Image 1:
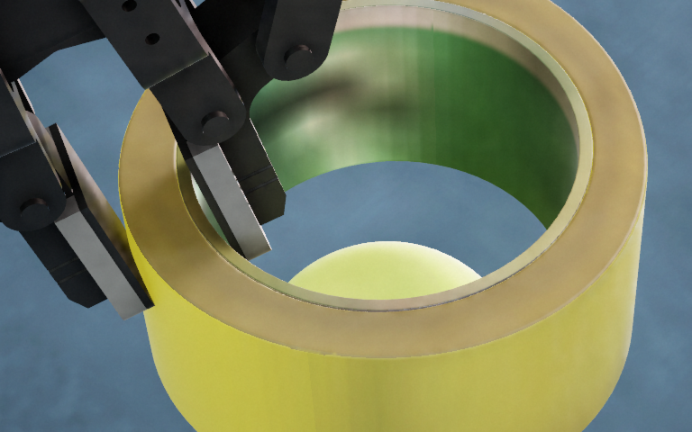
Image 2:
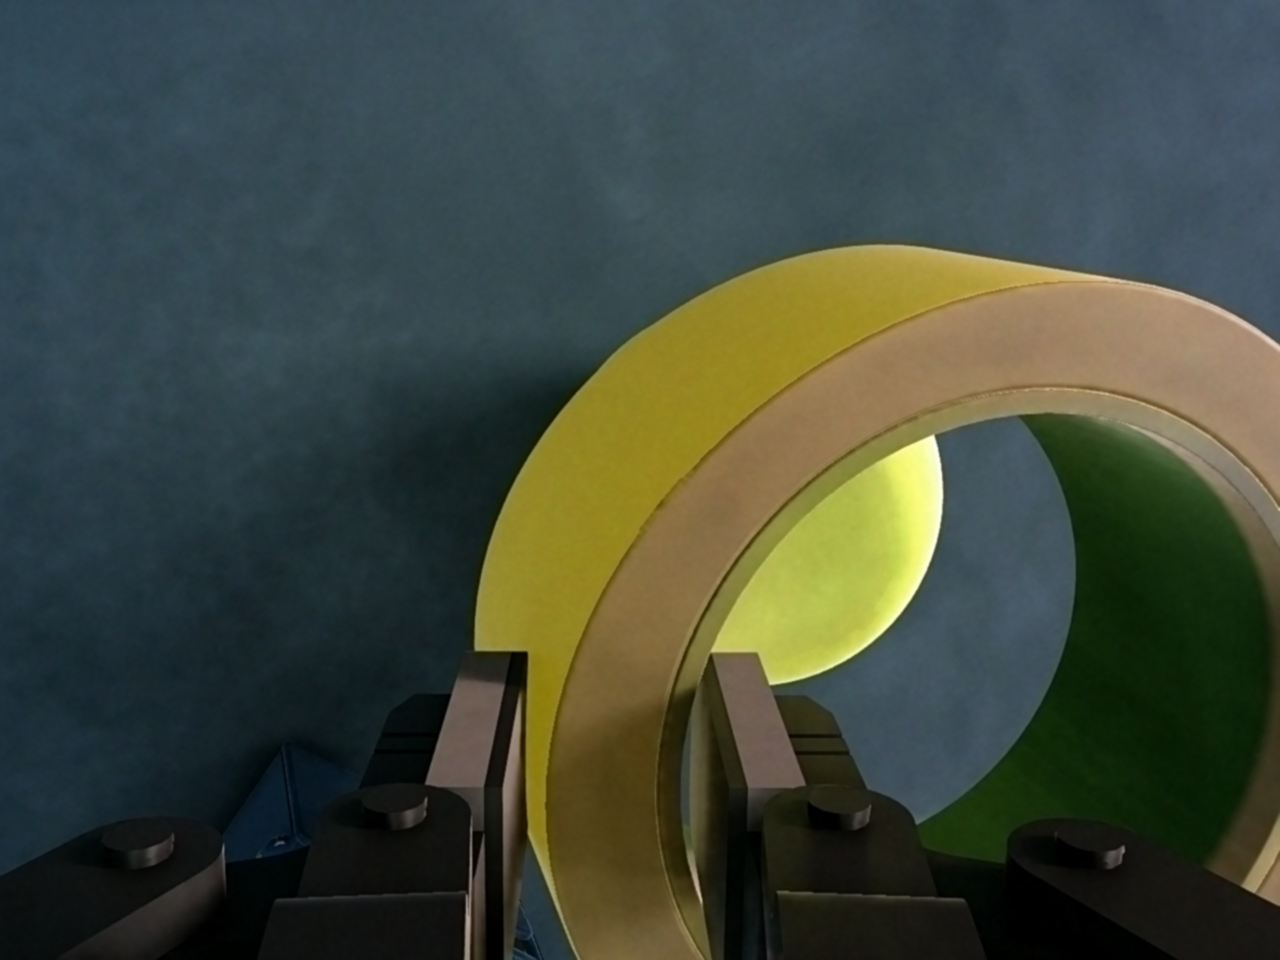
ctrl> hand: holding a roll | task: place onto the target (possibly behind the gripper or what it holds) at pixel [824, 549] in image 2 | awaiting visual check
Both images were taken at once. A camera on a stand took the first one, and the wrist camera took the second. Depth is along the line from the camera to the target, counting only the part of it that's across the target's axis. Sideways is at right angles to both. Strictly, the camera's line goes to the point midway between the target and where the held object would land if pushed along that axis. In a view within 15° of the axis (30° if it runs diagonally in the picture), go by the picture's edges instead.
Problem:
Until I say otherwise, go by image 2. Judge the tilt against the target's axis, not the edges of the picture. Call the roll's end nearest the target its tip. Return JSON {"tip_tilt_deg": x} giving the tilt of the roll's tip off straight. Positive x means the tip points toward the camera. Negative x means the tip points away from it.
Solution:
{"tip_tilt_deg": -2.8}
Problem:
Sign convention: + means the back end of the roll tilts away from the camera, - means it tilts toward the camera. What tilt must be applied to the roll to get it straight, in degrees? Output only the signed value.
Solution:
+2.8
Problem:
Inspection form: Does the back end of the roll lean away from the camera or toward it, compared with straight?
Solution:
The back end leans 2.8° toward the camera.
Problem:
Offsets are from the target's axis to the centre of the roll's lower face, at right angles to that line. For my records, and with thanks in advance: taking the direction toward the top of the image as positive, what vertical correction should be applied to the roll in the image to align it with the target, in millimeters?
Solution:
+5.6 mm
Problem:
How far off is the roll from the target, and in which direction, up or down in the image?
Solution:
5.6 mm down
